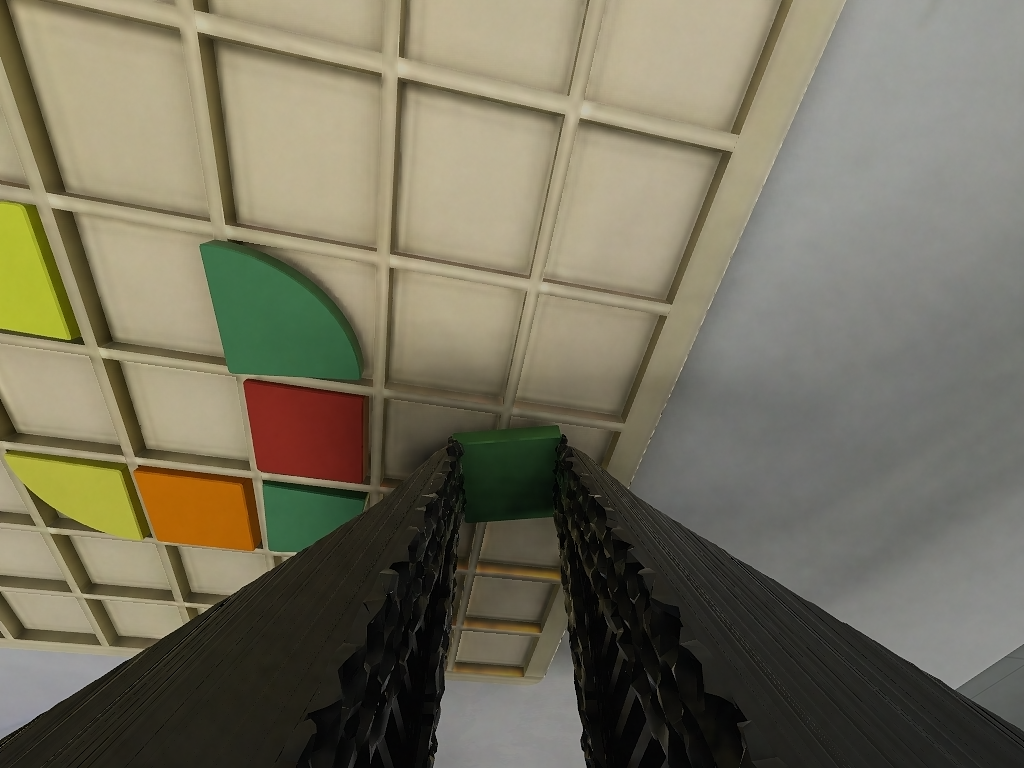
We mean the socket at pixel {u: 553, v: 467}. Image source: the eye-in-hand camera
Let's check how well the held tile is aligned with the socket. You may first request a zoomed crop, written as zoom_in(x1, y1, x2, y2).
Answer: zoom_in(300, 270, 650, 620)
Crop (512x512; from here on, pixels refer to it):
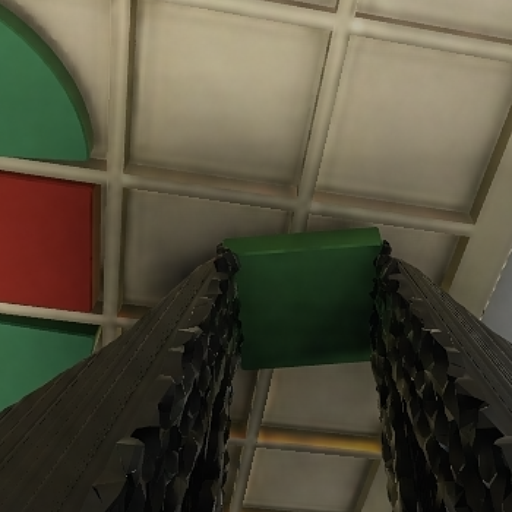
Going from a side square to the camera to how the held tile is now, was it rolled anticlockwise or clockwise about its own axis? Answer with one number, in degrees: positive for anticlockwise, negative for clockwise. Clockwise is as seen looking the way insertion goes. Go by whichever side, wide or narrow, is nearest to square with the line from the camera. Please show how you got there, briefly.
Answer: Across its leading end, its midline runs from (233, 298) to (381, 287)
Square to the camera, that would run from (232, 294) to (381, 290)
So it's rolled about 4° anticlockwise
So: 4
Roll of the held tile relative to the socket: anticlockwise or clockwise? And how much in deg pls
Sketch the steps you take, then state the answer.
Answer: Across its leading end, its midline runs from (233, 298) to (381, 287)
Matched to the socket, that would run from (233, 282) to (378, 302)
So it's rolled about 15° anticlockwise
So: 15 deg anticlockwise
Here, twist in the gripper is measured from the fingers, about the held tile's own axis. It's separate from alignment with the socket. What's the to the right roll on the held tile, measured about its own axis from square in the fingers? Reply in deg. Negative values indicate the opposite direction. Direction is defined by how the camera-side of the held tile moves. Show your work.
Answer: Across its leading end, its midline runs from (233, 298) to (381, 287)
Square in the fingers, that would run from (232, 292) to (380, 292)
So it's rolled about 6° to the left
So: -6
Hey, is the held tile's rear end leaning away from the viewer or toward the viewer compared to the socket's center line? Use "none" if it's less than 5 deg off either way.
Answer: none
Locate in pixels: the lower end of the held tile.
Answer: (307, 292)
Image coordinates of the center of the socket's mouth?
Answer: (370, 289)
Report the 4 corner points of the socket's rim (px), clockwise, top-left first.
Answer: (308, 212), (470, 236), (424, 354), (280, 336)
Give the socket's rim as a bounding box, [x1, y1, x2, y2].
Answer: [280, 212, 470, 354]
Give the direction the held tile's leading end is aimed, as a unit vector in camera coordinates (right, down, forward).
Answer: [-0.02, -0.47, 0.88]
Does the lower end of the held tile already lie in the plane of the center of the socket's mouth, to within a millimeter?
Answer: yes
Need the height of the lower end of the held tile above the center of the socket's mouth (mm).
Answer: 0.5
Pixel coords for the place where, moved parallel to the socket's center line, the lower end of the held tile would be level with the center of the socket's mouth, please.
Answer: (307, 290)
